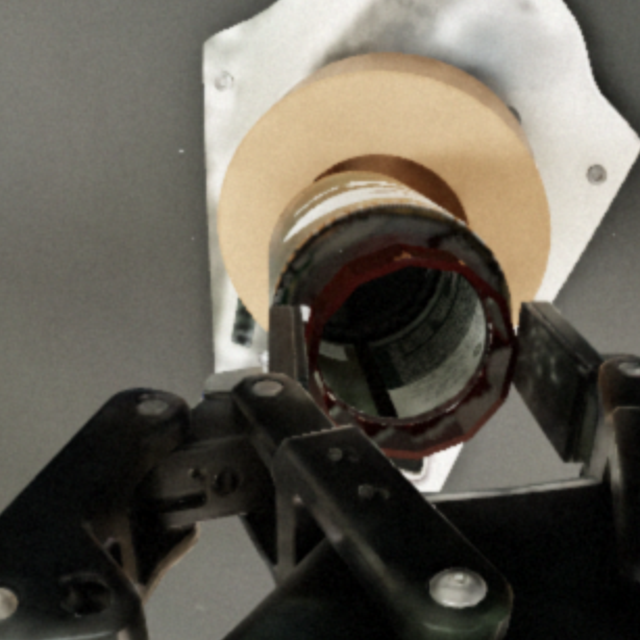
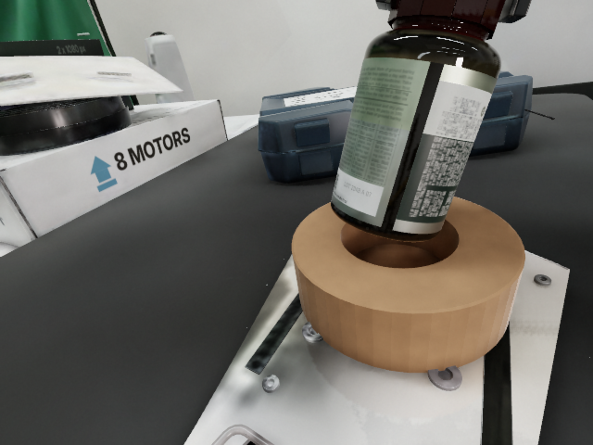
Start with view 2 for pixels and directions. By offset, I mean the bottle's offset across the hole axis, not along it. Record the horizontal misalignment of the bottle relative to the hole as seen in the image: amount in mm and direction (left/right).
8.6 mm left
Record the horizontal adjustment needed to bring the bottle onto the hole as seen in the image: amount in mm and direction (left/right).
8.6 mm right
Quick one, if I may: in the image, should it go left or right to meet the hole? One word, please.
right
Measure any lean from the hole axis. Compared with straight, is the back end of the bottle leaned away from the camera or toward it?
Away from the camera
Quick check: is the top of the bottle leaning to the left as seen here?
No.
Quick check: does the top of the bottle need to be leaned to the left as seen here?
Yes.
